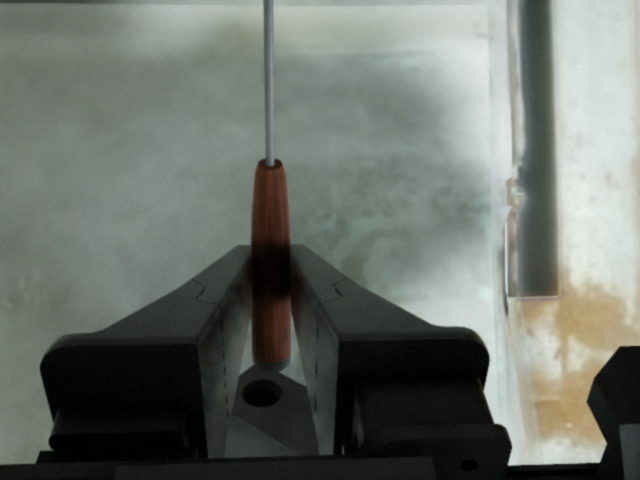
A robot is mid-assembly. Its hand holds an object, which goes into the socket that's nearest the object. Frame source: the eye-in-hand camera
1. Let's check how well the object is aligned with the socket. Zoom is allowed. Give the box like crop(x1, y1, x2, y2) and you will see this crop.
crop(170, 220, 380, 430)
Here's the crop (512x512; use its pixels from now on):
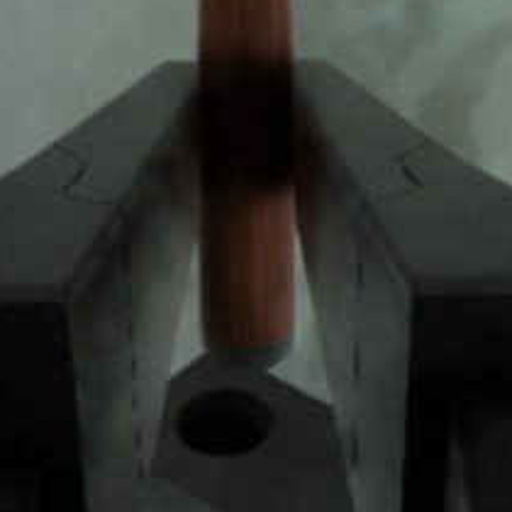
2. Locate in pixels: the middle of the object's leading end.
(248, 345)
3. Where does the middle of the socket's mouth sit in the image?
(224, 421)
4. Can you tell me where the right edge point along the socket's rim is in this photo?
(273, 420)
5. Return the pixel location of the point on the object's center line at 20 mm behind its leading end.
(247, 227)
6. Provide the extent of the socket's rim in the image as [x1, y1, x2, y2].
[174, 388, 274, 456]
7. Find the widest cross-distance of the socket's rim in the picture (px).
99
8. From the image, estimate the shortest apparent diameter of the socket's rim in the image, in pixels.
67
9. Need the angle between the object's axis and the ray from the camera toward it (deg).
43.9
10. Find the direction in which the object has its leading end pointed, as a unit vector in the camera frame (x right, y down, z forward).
[-0.03, 0.80, 0.59]
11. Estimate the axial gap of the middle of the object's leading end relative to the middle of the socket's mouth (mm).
12
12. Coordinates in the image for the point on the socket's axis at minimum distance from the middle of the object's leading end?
(222, 346)
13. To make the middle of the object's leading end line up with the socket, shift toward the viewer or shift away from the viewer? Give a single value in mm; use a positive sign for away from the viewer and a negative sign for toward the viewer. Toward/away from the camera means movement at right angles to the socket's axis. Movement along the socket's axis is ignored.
0
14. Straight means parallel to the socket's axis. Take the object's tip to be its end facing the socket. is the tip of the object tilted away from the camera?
yes
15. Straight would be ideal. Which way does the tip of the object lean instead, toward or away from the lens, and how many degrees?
Away from the lens, 6.6°
